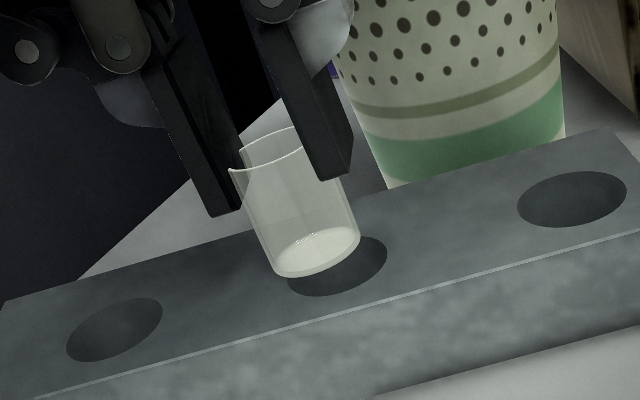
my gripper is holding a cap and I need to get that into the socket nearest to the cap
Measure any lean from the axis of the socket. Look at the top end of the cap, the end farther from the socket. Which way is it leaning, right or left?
Left
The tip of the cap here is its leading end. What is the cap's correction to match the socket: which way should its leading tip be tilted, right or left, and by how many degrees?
Left, 3 degrees
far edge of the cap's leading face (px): (312, 236)
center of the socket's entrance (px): (336, 265)
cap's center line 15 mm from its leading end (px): (294, 199)
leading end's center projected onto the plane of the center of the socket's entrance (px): (320, 260)
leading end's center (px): (317, 253)
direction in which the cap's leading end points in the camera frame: [0.36, 0.87, 0.34]
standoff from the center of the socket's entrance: 2.0 mm
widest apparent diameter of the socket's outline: 104 px
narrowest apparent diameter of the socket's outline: 52 px
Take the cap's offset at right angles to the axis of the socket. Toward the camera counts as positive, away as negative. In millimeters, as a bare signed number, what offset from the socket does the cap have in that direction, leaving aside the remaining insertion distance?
-4.7
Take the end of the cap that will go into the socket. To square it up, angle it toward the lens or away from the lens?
Away from the lens
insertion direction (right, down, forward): [0.29, 0.85, 0.44]
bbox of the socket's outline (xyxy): [286, 236, 387, 296]
